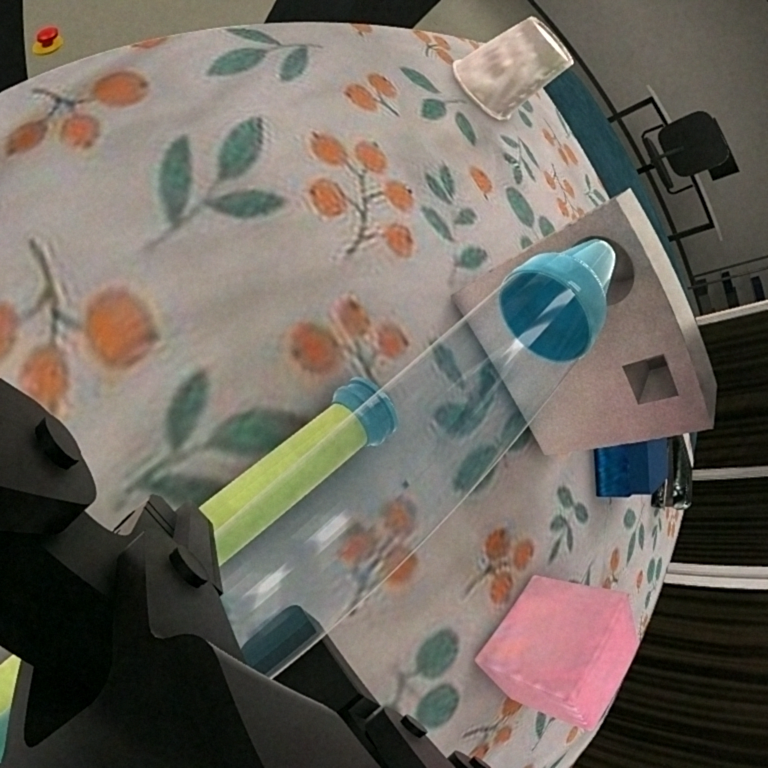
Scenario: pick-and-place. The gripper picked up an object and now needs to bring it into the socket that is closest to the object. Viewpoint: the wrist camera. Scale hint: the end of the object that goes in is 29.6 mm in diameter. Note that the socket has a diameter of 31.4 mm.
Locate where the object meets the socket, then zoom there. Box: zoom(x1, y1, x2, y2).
zoom(418, 80, 768, 430)
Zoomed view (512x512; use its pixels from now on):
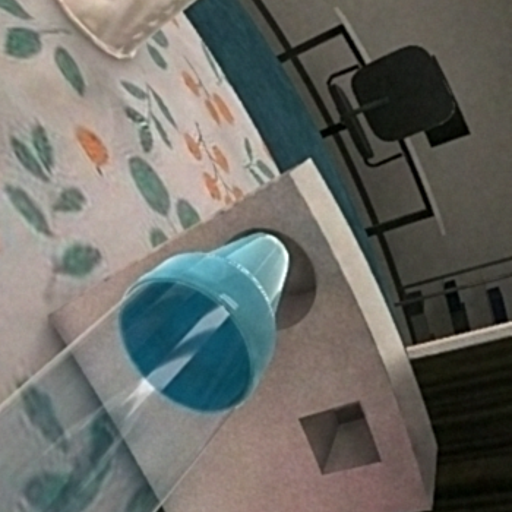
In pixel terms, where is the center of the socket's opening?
[265, 280]
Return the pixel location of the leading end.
[266, 255]
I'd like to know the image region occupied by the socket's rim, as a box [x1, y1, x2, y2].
[216, 228, 316, 330]
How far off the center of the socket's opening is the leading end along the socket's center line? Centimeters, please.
2.29 cm
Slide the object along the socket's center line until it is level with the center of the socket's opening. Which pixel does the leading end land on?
[284, 234]
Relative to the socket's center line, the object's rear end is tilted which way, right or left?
Left
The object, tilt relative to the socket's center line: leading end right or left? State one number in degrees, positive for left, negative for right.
-4
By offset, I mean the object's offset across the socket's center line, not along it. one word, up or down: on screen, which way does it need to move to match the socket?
down
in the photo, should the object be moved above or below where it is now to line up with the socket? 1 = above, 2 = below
2
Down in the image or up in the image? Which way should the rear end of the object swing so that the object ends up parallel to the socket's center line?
Up
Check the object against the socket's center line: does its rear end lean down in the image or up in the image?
Down
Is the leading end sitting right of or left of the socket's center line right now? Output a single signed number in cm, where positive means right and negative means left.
0.15
